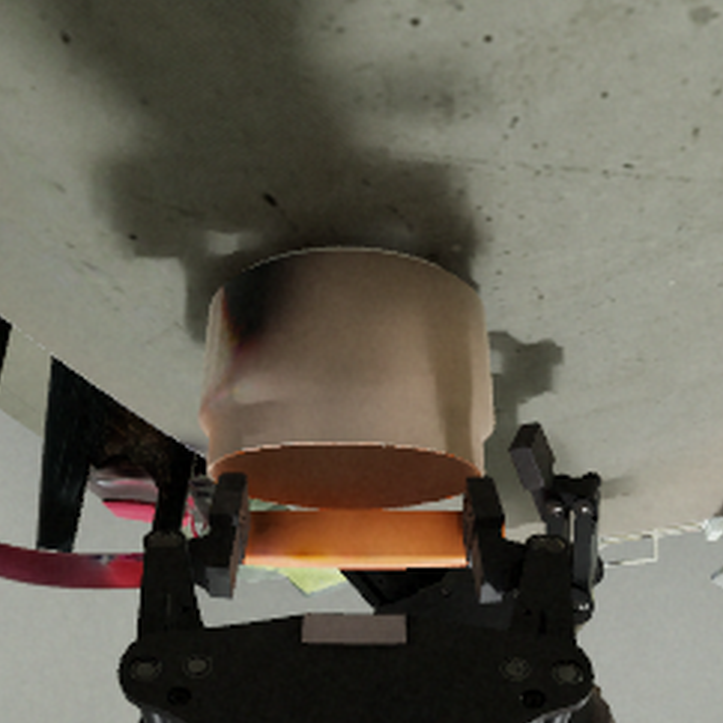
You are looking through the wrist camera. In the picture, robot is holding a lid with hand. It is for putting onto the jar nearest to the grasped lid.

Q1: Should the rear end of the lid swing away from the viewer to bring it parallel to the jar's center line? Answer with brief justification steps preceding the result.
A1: If it were straight, the lid would be seen about 79° from end-on
It's seen about 86° from end-on
Its rear end leans 86 - 79 = 7° away from the viewer, so its leading end points toward the viewer
Answer: no
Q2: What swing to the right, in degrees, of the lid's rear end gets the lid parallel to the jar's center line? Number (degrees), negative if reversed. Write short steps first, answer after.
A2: Leading end at (358, 522)
10 mm back along its center line: (358, 553)
If it were straight, that would be at (358, 553)
The difference has a component of 0.2 px to the right
At about 3.27 px/mm, that's 0.2 / 3.27 = 0.1 mm
Its rear end leans asin(0.1 / 10) = 1° that way, so its leading end points to the left
Answer: -1
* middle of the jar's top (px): (345, 481)
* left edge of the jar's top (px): (207, 476)
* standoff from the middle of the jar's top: 10.2 mm
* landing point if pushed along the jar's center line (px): (358, 491)
